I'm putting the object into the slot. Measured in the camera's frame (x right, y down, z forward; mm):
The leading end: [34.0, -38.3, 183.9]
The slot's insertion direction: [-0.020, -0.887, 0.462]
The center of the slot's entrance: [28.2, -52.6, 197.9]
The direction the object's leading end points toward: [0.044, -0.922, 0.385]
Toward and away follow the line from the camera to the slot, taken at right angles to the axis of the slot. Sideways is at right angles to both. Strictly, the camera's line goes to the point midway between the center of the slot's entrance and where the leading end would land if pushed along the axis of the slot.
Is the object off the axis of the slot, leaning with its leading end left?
no
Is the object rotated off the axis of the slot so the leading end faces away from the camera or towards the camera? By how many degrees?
3.9° towards
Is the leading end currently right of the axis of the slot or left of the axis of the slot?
right
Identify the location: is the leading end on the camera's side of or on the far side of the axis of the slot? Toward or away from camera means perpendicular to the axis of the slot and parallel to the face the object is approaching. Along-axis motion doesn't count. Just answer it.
camera's side
